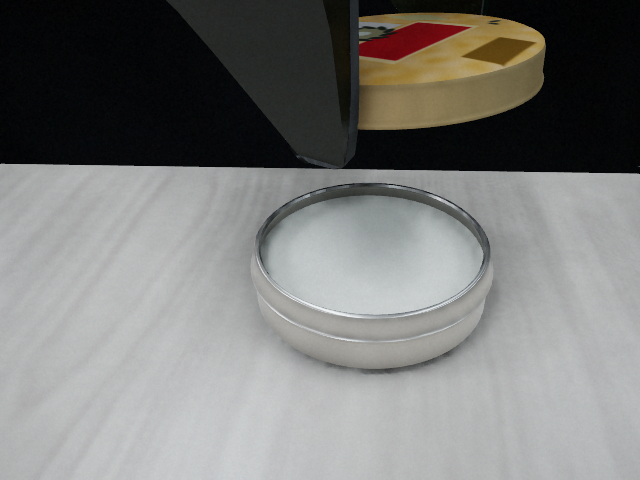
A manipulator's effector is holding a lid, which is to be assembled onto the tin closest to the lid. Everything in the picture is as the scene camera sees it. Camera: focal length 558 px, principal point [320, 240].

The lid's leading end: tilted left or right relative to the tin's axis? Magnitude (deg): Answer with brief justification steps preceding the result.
Leading end at [395, 79]
10 mm back along its center line: [395, 38]
If it were straight, that would be at [397, 39]
The difference has a component of 2.1 px left
At about 4.14 px/mm, that's 2.1 / 4.14 = 0.5 mm
Its upper end leans asin(0.5 / 10) = 3° that way, so its leading end points right
=> 3° right

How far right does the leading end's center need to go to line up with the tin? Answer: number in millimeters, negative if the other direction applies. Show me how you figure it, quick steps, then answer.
Leading end at [395, 79], tin at [370, 238]
Gap along the axis ≈ 42.9 mm
Pushed straight on, it lands at [389, 221]
Its miss has a component of 18.7 px right
Scale that way ≈ 3.45 px/mm
Offset = 18.7 / 3.45 = 5.4 mm
=> -5.4

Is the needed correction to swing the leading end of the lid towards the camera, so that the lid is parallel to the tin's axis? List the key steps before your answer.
If it were straight, the lid would be seen about 71° from end-on
It's seen about 74° from end-on
Its upper end leans 74 - 71 = 3° away from the camera, so its leading end points towards the camera
=> No

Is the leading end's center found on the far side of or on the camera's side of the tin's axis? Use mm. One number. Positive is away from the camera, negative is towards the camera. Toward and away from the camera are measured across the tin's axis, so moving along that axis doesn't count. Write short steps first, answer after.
Leading end at [395, 79], tin at [370, 238]
Gap along the axis ≈ 42.9 mm
Pushed straight on, it lands at [389, 221]
Its miss has a component of 17.4 px away from the camera
Scale that way ≈ 1.91 px/mm
Offset = 17.4 / 1.91 = 9.1 mm
=> 9.1

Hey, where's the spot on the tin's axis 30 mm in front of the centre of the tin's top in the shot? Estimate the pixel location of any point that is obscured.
[372, 141]

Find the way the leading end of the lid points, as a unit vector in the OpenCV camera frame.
[0.08, 0.85, 0.53]

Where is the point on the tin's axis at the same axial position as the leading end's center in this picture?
[373, 92]
